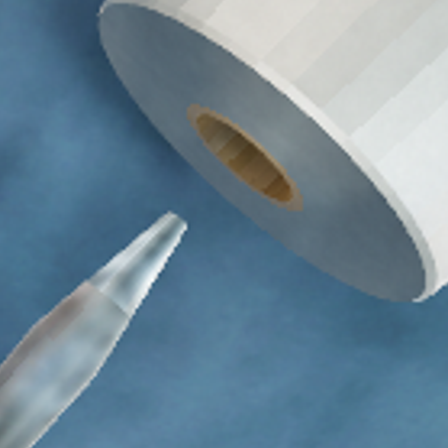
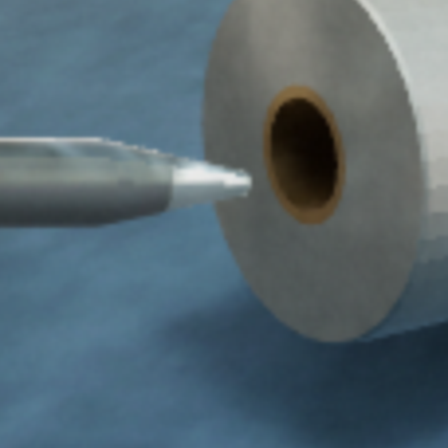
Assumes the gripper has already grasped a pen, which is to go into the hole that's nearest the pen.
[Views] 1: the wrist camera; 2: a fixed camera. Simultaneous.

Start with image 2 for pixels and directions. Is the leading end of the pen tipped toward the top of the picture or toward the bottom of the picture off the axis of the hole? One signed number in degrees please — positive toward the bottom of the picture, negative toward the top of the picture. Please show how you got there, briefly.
Leading end at (243, 183)
20 mm back along its center line: (98, 183)
If it were straight, that would be at (92, 208)
The difference has a component of 24.6 px toward the top of the picture
At about 9.08 px/mm, that's 24.6 / 9.08 = 2.7 mm
Its tail end leans asin(2.7 / 20) = 8° that way, so its leading end points toward the bottom of the picture
So: 8
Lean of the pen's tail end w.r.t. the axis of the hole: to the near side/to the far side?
near side
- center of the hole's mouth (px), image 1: (242, 158)
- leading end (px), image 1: (177, 219)
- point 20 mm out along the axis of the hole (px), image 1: (108, 287)
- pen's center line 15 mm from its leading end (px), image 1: (93, 316)
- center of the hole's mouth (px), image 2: (302, 155)
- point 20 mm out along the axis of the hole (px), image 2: (159, 178)
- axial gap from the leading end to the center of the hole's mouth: 8.9 mm
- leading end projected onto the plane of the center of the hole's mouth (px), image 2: (305, 172)
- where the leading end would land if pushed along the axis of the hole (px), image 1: (238, 161)
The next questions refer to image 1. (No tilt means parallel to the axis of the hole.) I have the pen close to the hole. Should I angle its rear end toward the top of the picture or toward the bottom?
Top
